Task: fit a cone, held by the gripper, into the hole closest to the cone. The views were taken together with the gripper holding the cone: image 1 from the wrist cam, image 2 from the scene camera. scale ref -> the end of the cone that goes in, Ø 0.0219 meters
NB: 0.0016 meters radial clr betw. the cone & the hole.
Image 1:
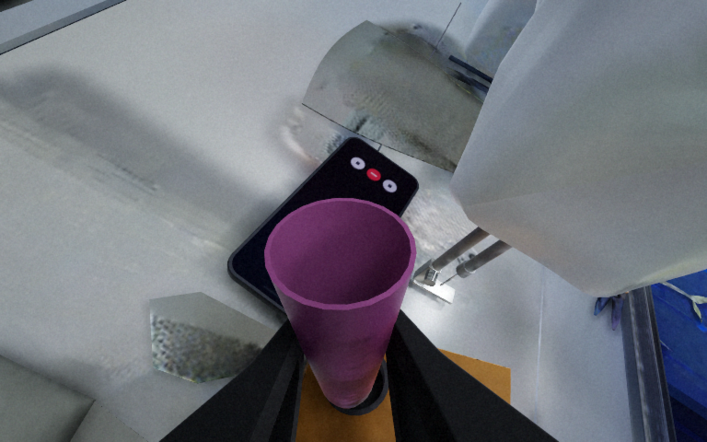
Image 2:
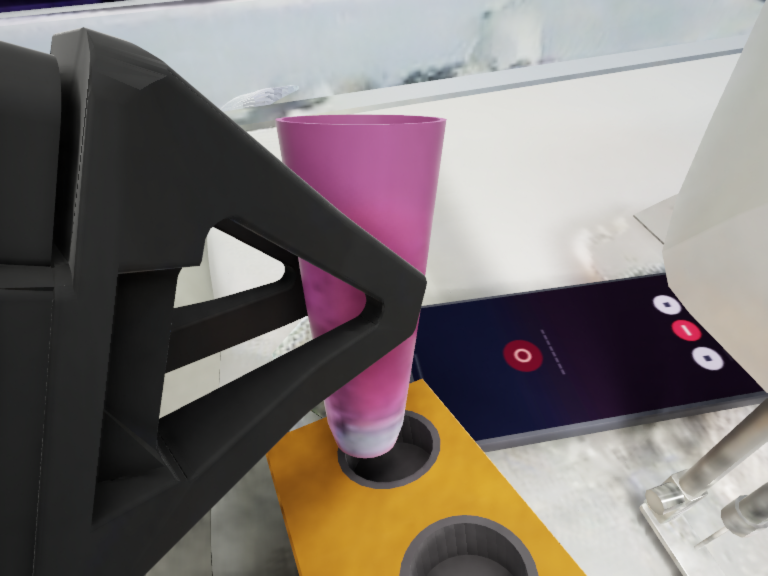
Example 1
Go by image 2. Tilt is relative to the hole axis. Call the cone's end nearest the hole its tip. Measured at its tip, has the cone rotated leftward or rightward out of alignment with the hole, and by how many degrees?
Leftward, 9°

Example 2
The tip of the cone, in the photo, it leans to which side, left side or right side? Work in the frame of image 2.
left

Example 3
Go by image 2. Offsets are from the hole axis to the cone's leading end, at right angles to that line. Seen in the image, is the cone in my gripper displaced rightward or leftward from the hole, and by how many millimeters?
Leftward, 5.7 mm

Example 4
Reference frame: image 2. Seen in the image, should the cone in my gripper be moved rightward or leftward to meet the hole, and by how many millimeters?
Rightward, 5.7 mm

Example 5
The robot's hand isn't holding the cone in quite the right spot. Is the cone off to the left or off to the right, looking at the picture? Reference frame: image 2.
It's off to the left.

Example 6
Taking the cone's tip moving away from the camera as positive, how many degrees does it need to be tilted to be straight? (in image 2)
4°

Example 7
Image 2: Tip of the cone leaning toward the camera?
Yes

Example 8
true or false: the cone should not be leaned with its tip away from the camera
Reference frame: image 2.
false
